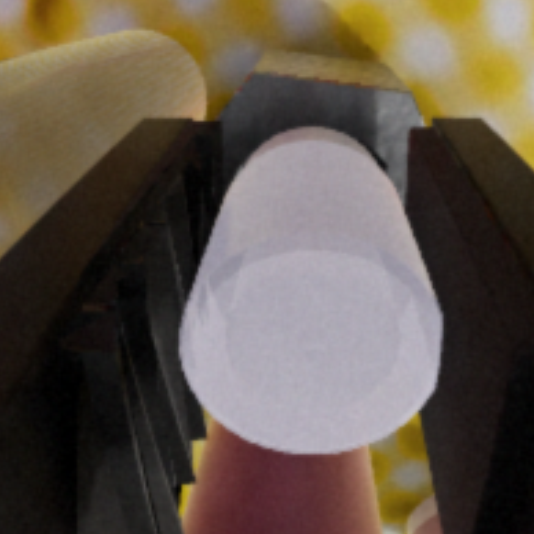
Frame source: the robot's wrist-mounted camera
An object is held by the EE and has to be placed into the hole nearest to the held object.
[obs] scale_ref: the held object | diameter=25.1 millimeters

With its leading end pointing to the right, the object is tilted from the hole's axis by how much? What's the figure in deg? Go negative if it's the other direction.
0

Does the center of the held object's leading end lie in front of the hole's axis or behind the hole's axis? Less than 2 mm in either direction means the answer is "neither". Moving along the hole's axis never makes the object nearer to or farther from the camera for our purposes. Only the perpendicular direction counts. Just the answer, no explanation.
in front

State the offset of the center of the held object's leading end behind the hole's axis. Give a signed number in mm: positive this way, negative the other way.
-3

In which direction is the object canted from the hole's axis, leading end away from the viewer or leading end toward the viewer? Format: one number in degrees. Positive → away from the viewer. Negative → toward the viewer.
0
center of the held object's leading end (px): [311, 200]
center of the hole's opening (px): [314, 212]
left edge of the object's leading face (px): [237, 199]
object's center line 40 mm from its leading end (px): [312, 334]
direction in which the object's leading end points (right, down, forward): [-0.01, -0.24, 0.97]
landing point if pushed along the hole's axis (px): [311, 193]
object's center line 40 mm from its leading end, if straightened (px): [310, 336]
